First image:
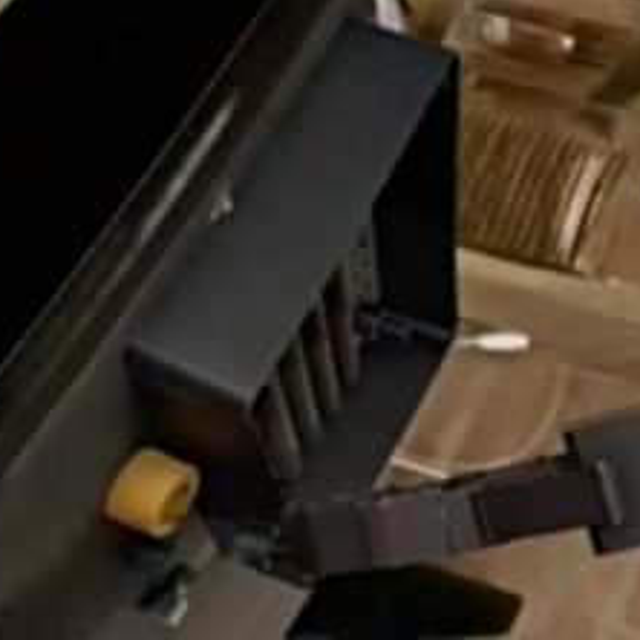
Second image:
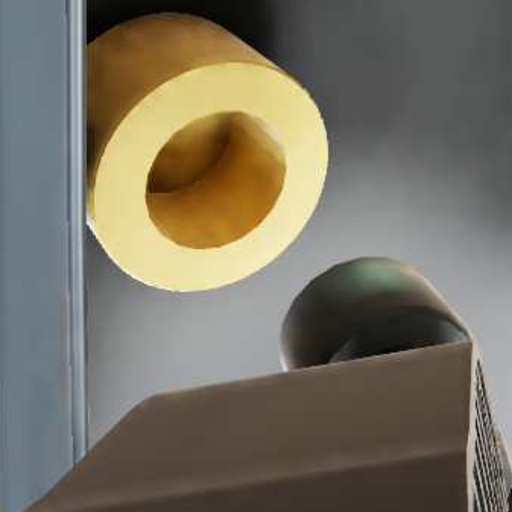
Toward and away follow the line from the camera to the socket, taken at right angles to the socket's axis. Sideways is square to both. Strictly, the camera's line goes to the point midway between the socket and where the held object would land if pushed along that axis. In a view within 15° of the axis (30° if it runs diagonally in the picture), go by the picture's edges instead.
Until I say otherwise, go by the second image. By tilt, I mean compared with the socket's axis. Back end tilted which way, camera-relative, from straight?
Toward the camera.
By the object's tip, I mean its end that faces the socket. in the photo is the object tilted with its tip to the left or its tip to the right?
right
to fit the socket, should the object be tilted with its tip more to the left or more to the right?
left
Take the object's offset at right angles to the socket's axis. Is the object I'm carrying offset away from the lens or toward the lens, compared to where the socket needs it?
It's offset away from the lens.
